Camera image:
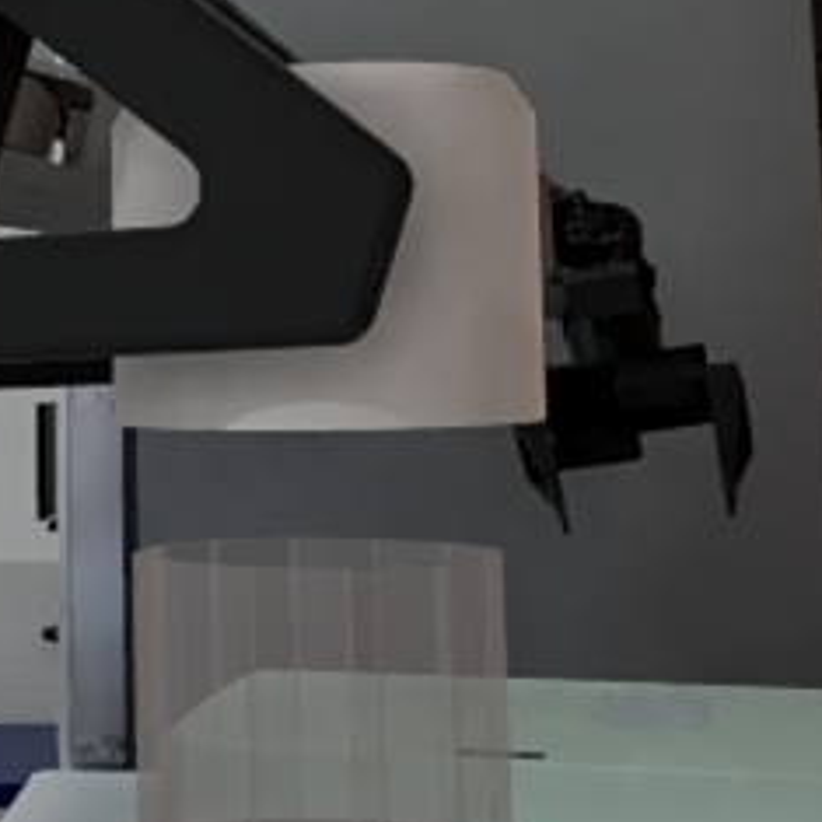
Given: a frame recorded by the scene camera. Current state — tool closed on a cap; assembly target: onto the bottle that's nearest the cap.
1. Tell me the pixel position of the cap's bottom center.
[324, 420]
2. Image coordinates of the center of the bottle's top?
[317, 551]
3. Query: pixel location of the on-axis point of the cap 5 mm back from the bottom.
[322, 362]
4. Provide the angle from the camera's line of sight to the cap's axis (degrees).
88
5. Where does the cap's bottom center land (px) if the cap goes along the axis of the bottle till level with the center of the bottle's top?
[328, 555]
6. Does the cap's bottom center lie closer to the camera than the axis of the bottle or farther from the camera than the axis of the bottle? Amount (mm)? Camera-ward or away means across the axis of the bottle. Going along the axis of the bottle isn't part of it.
Unclear from this view: probably between 13 mm closer and 2 mm farther. A closer look or another angle would help.
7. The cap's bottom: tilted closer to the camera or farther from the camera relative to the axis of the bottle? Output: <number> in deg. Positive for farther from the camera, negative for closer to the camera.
1
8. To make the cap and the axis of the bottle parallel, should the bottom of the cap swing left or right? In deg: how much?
0°
